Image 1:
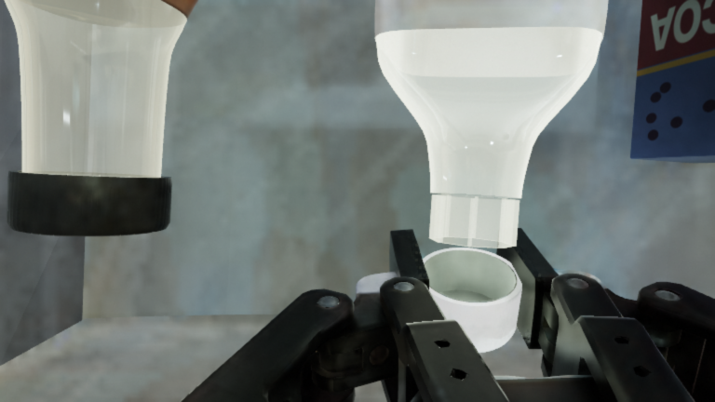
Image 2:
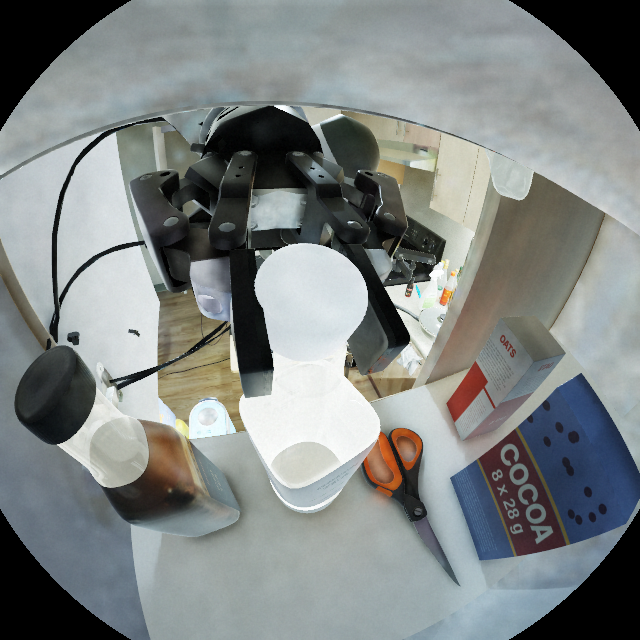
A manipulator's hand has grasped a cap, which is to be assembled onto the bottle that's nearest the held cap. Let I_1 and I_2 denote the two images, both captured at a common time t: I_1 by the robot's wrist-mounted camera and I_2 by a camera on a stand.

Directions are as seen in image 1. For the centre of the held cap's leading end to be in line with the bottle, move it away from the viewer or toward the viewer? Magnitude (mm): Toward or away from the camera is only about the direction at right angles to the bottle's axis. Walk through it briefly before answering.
Image 1: leading end at (468, 274), bottle at (471, 242)
Image 2: leading end at (303, 315), bottle at (308, 341)
Let g be the gap along the axis, d the offset away from image 1's camera, and s the offset to the right in image 1
s ≈ -0.2 mm
In image 1 it looks 9.3 mm out along the axis: 0.99 g - 0.11 d = 9.3
In image 2 it looks 8.1 mm out along the axis: 0.7 g - 0.62 d + 0.36 s = 8.1
Solving: g = 9.1 mm, d = -2.9 mm
Answer: away, 2.9 mm
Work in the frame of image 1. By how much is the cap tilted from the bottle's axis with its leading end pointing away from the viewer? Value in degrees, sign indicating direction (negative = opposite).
-23
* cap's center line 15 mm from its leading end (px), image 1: (464, 315)
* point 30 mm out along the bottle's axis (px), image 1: (464, 342)
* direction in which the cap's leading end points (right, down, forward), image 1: [-0.01, -0.90, -0.43]
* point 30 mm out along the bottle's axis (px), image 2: (309, 258)
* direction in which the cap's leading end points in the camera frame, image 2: [-0.22, 0.47, 0.86]
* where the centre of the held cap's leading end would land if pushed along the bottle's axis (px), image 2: (303, 336)
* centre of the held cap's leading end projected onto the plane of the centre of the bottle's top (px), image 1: (470, 243)
